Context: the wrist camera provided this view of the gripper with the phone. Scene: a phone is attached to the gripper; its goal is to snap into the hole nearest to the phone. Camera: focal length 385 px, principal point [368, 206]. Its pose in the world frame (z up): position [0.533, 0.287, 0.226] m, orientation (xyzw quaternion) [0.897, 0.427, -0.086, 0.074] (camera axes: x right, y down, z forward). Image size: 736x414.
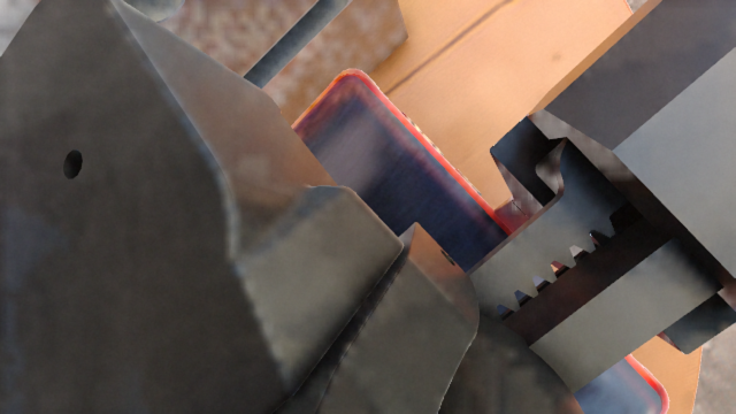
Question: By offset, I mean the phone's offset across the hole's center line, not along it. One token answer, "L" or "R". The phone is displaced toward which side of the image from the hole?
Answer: L
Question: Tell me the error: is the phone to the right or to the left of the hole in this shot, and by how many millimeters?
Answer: To the left, 8.6 millimeters
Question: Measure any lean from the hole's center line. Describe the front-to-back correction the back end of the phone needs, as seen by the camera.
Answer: Leaning away from the camera
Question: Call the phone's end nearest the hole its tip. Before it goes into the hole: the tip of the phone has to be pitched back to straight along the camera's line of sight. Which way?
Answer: Toward the lens
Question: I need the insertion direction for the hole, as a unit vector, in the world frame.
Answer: [-1.00, 0.00, 0.00]
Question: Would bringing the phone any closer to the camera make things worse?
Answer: No
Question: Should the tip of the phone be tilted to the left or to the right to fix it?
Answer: The tip should be tilted to the right.
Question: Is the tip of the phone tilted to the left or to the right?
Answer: The tip is tilted to the left.
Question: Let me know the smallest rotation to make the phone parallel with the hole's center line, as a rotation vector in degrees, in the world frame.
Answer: [0, 3, -3]
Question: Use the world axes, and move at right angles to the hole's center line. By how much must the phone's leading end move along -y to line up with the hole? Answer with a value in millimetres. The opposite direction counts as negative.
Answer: -11.8
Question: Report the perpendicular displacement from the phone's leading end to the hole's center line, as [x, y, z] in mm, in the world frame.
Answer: [0.0, 11.8, 13.8]
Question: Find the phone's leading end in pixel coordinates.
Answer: [290, 129]
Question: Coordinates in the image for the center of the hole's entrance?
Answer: [268, 67]
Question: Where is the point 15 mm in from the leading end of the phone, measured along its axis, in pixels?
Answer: [312, 154]
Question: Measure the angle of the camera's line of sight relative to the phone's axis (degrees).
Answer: 66
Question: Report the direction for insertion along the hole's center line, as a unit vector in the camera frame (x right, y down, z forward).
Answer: [-0.62, -0.78, 0.09]
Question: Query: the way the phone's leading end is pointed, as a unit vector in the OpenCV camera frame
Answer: [-0.65, -0.74, 0.15]
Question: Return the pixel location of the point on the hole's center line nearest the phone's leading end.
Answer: [297, 104]
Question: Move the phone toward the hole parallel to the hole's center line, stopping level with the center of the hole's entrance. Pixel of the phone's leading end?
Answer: [264, 95]
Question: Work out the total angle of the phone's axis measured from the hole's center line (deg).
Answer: 4
